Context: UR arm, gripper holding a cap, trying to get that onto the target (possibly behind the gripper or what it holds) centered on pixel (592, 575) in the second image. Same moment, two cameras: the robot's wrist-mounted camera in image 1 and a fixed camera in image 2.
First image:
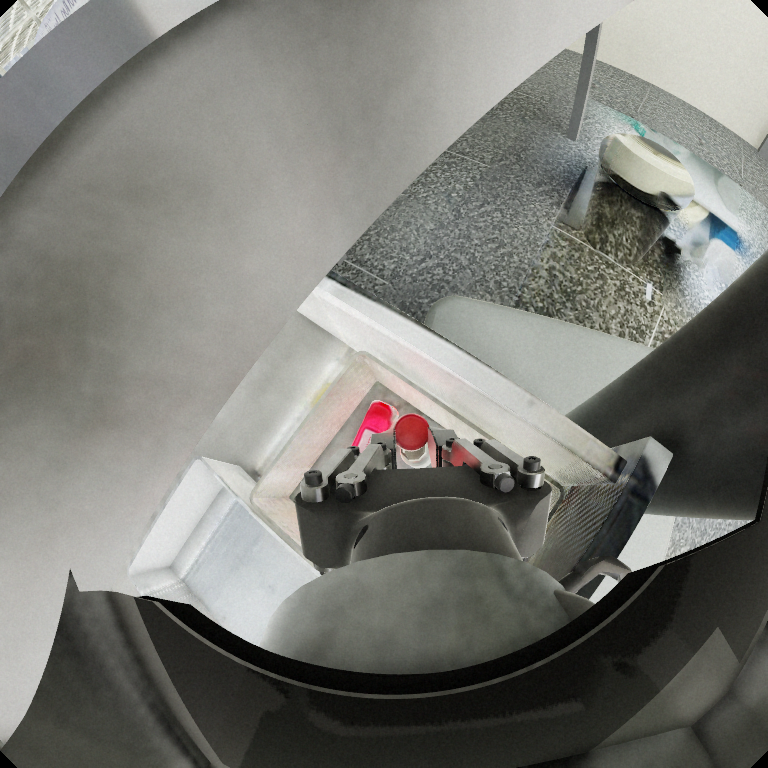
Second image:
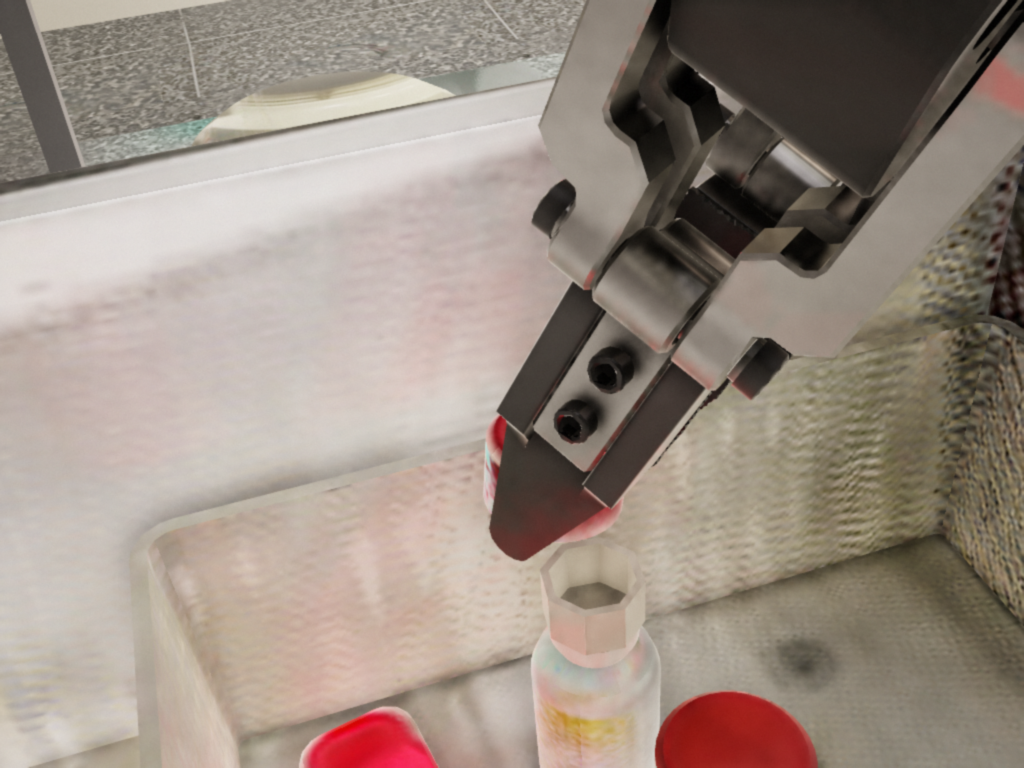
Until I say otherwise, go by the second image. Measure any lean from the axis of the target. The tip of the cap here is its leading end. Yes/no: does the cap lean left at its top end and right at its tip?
no

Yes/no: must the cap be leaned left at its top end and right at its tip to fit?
yes

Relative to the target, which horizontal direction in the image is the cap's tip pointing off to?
Left

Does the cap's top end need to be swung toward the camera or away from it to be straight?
The top end needs to be swung toward the camera.

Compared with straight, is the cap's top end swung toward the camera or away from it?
The top end is swung away from the camera.

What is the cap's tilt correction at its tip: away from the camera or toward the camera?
The tip needs 5° away from the camera.

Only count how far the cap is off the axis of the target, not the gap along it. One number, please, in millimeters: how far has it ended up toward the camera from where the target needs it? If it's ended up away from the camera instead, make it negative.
-4 mm

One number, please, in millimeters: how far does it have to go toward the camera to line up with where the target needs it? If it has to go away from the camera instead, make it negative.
+4 mm

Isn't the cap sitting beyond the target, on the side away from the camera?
Yes

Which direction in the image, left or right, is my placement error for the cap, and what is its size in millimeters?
Left, 6 mm

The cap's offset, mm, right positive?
-6 mm

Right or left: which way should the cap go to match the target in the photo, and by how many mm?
Right, 6 mm
